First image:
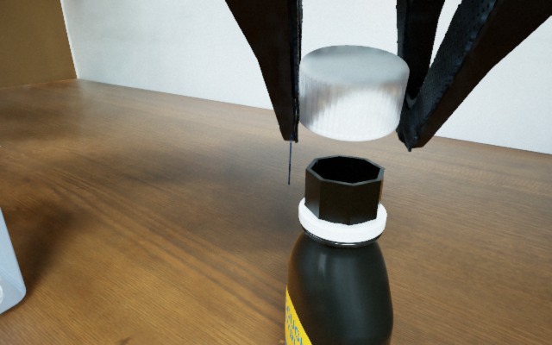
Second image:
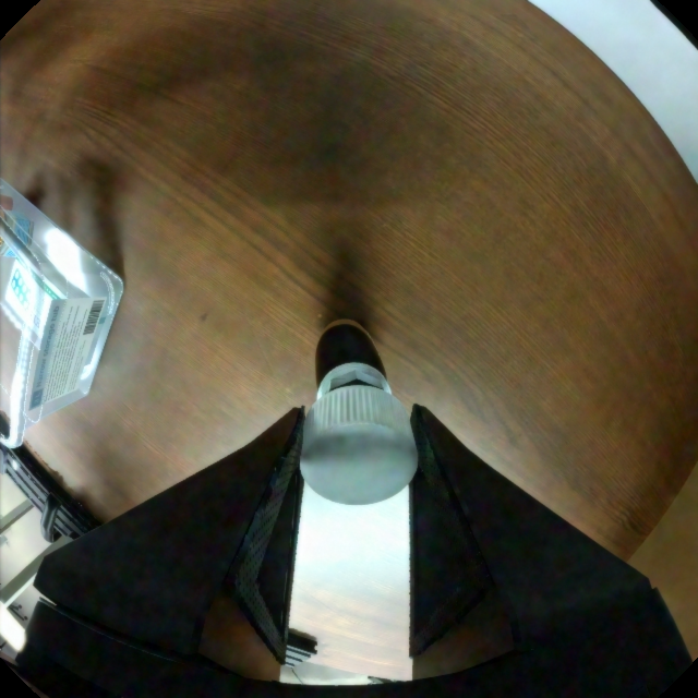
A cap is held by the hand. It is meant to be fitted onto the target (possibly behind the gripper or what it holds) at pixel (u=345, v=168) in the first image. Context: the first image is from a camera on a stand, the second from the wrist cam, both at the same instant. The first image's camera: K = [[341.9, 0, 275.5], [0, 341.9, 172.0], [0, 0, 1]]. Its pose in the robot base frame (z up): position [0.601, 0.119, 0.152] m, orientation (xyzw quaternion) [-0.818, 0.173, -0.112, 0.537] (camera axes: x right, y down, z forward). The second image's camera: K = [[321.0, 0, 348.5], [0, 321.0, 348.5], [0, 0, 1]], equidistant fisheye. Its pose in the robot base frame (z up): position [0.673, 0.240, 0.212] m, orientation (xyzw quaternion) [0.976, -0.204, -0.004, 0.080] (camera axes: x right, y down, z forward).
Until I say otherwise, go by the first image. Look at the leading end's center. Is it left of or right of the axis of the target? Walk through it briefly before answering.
Leading end at (346, 114), target at (345, 168)
Gap along the axis ≈ 17.2 mm
Pushed straight on, it lands at (342, 166)
Its miss has a component of 3.4 px left
Scale that way ≈ 3.17 px/mm
Offset = 3.4 / 3.17 = 1.1 mm
Final answer: left

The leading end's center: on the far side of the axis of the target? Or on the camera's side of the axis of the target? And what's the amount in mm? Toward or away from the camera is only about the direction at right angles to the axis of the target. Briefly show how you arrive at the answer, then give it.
The first image: leading end at (346, 114), target at (345, 168)
The second image: leading end at (357, 430), target at (356, 414)
Let g be the gap along the axis, d the offset away from the first image's camera, and s the offset to the right in the first image
s ≈ -1.1 mm
In the first image it looks 16.4 mm out along the axis: 0.92 g + 0.38 d = 16.4
In the second image it looks 4.6 mm out along the axis: 0.36 g - 0.88 d + 0.32 s = 4.6
Solving: g = 17.2 mm, d = 1.4 mm
Final answer: 1.4 mm to the far side

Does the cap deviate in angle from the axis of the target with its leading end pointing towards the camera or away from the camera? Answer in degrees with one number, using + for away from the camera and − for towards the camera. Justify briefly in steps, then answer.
If it were straight, the cap would be seen about 76° from end-on
It's seen about 62° from end-on
Its rear end leans 76 - 62 = 14° towards the camera, so its leading end points away from the camera
Final answer: 14

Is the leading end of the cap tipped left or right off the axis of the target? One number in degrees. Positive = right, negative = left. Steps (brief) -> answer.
Leading end at (346, 114)
10 mm back along its center line: (351, 83)
If it were straight, that would be at (349, 80)
The difference has a component of 1.8 px right
At about 3.53 px/mm, that's 1.8 / 3.53 = 0.5 mm
Its rear end leans asin(0.5 / 10) = 3° that way, so its leading end points left
Final answer: -3

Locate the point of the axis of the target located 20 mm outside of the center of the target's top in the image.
(351, 106)

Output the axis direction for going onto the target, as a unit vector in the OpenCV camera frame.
[0.00, 0.92, 0.40]

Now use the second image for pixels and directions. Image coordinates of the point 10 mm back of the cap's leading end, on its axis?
(358, 453)

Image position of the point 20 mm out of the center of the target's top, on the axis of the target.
(360, 439)

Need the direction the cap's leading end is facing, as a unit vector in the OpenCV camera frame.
[-0.02, -0.40, 0.92]

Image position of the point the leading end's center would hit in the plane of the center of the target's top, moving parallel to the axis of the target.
(354, 410)
